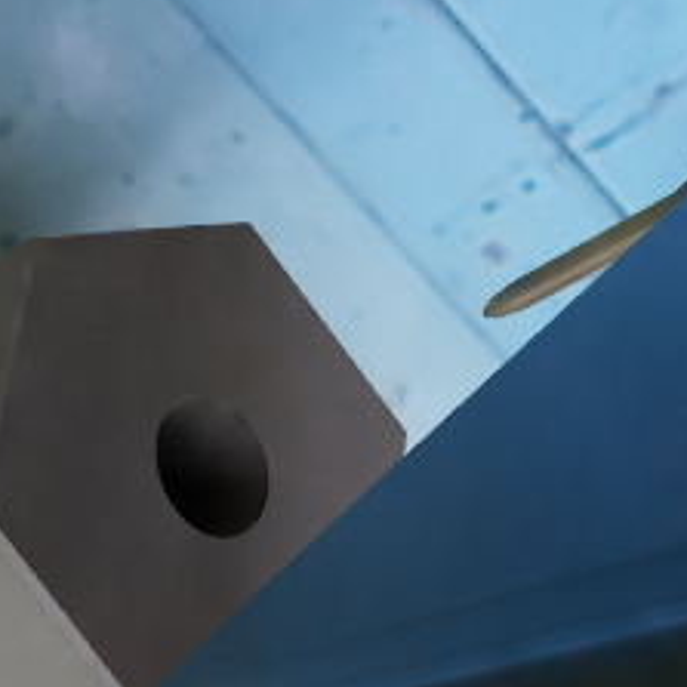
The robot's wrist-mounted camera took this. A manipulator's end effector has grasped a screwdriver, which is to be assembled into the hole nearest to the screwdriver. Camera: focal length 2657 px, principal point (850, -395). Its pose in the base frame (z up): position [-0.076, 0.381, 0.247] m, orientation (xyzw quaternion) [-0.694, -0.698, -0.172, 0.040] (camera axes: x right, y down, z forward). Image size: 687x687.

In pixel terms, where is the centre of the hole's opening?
(213, 465)
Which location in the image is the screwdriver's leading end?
(485, 313)
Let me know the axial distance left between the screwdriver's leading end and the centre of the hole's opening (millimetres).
30.8 mm
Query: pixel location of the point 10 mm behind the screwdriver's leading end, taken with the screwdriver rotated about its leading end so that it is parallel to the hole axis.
(599, 252)
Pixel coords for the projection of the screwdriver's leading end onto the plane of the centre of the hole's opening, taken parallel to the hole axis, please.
(165, 486)
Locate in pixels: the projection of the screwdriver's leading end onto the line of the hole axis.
(528, 295)
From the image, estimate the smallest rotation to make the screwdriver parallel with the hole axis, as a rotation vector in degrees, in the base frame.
[4, 2, 2]
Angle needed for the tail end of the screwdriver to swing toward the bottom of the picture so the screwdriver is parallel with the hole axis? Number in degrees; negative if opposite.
0
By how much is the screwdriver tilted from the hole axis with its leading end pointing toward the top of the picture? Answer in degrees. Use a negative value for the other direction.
0
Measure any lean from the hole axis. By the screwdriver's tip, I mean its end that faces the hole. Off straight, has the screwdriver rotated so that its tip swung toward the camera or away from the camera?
Toward the camera
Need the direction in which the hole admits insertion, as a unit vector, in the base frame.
[0.58, -0.62, -0.52]
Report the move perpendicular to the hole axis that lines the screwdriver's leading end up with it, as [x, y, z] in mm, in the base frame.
[0.6, 3.4, -3.4]
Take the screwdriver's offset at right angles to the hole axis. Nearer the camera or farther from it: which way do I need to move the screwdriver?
Farther from it.
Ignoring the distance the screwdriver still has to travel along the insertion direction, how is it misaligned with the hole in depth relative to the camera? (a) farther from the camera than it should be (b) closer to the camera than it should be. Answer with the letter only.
b
